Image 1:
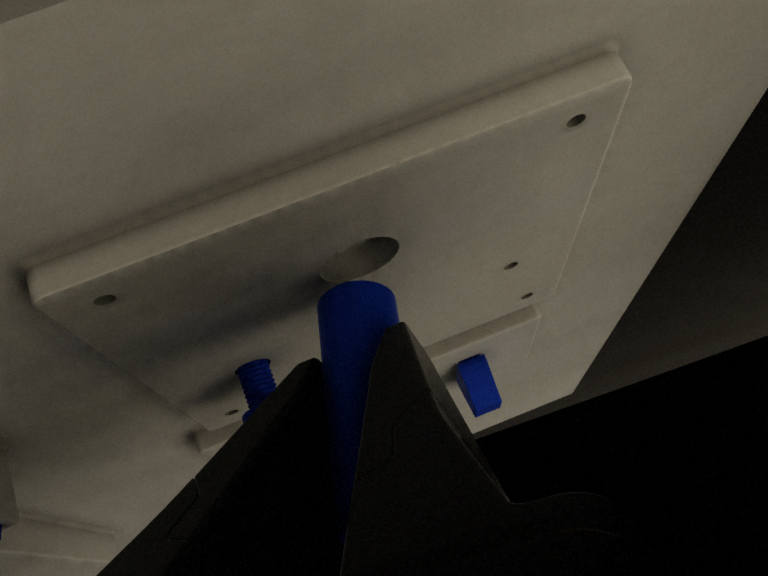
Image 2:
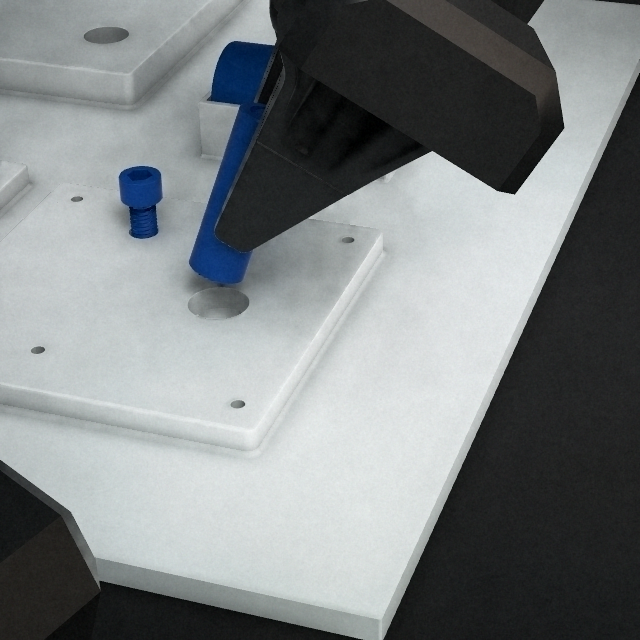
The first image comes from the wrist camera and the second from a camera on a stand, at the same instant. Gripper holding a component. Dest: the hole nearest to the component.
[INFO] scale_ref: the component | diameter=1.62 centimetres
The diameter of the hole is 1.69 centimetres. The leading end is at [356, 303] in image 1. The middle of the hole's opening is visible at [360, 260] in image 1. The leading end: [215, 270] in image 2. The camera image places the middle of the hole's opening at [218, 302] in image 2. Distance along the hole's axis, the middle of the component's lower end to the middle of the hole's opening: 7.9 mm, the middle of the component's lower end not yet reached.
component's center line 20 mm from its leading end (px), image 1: [367, 387]
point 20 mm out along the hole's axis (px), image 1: [395, 346]
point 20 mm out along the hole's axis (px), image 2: [214, 240]
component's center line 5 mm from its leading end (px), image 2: [221, 255]
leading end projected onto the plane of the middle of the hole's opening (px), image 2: [217, 294]
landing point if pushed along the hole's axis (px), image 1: [343, 271]
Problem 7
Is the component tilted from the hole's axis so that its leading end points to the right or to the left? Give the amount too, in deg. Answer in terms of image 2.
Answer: left, 20°
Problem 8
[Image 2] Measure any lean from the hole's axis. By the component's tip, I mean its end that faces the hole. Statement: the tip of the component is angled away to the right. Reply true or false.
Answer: false
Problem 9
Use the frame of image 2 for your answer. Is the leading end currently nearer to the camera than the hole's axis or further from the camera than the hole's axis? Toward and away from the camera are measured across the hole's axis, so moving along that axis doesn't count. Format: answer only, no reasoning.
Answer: further
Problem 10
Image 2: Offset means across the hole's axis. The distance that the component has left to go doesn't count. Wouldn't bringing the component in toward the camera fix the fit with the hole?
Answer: Yes
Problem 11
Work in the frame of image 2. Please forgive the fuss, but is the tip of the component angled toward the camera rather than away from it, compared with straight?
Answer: Yes
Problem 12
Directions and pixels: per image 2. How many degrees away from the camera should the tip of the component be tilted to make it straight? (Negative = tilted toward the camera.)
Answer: 5°
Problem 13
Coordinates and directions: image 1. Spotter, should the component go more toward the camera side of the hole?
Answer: Yes
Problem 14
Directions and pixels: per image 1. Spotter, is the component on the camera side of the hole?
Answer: No
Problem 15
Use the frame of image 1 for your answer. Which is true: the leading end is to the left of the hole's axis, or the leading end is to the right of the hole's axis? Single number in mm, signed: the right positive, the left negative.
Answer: -4.1
